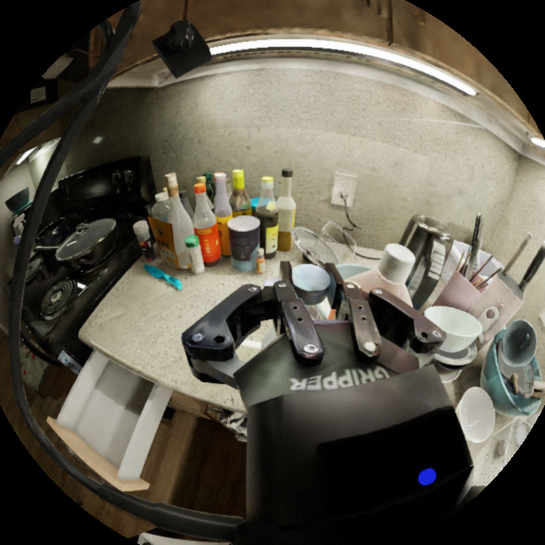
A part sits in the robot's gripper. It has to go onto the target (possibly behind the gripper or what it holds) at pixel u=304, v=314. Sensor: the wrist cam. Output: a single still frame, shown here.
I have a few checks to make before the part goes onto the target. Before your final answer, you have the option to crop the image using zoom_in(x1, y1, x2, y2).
zoom_in(260, 250, 360, 350)
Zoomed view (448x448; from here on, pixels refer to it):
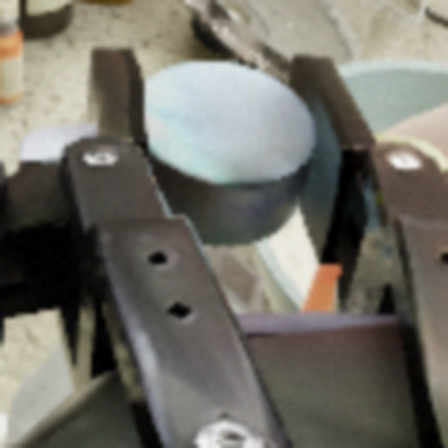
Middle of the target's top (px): (200, 290)
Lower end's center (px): (211, 179)
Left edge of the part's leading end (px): (121, 159)
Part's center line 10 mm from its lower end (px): (220, 136)
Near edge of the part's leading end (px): (196, 246)
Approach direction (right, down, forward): [-0.03, 0.76, 0.65]
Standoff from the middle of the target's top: 28.4 mm
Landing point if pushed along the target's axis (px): (190, 280)
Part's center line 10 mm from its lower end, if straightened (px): (219, 137)

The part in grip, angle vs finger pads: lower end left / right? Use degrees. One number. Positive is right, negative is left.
0

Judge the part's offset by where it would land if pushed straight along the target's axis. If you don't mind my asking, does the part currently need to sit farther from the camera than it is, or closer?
closer

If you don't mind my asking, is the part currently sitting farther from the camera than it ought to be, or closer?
farther

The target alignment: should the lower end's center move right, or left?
Right

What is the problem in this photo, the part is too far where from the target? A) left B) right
A
